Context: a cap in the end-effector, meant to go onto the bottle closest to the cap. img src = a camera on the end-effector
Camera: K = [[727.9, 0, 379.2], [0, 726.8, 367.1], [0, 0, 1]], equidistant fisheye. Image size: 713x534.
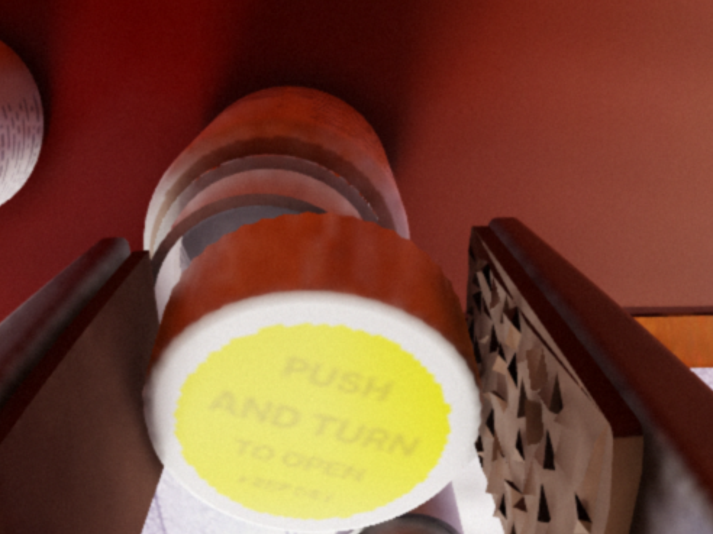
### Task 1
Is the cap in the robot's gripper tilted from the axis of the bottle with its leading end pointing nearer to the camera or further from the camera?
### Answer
Nearer
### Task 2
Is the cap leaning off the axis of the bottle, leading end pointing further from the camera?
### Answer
No
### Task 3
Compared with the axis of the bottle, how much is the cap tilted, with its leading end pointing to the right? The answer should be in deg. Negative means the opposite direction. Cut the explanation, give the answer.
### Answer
-2
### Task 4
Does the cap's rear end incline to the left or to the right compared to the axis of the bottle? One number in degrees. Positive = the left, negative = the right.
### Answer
-2
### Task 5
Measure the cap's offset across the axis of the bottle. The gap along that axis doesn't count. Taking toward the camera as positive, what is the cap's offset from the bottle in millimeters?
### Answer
-2 mm
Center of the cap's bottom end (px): (313, 347)
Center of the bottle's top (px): (262, 312)
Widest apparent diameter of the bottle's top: 244 px
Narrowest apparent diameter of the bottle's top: 220 px
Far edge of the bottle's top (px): (252, 417)
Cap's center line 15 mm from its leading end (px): (312, 434)
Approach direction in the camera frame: [-0.06, -0.48, 0.88]
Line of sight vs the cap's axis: 38°
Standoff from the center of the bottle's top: 4 mm
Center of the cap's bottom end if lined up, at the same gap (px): (259, 325)
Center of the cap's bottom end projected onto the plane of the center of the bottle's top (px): (314, 333)
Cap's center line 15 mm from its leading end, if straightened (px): (311, 412)
